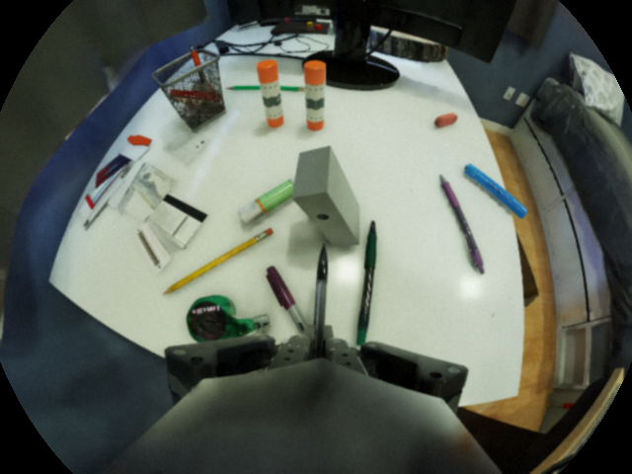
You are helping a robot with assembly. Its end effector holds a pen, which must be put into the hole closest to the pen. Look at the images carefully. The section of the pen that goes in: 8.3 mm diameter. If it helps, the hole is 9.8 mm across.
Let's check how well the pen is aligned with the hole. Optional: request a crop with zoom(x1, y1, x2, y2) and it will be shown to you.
zoom(280, 180, 380, 280)
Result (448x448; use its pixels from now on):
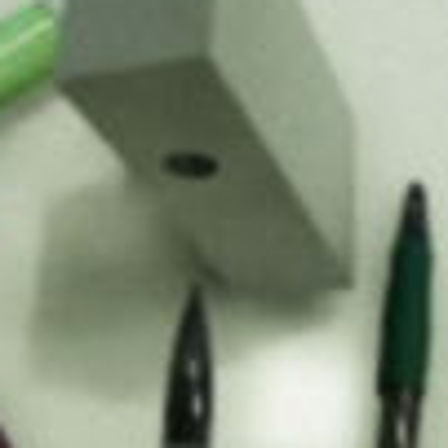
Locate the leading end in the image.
[195, 286]
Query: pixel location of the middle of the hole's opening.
[190, 165]
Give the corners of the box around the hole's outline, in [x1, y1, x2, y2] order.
[163, 152, 217, 178]
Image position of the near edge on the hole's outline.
[191, 152]
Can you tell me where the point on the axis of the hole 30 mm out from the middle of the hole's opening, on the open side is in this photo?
[177, 321]
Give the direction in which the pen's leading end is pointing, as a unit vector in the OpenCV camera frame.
[0.07, -0.94, 0.33]
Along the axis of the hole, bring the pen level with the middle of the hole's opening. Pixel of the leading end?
[204, 173]
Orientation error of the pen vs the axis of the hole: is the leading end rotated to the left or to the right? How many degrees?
1.0 degrees left
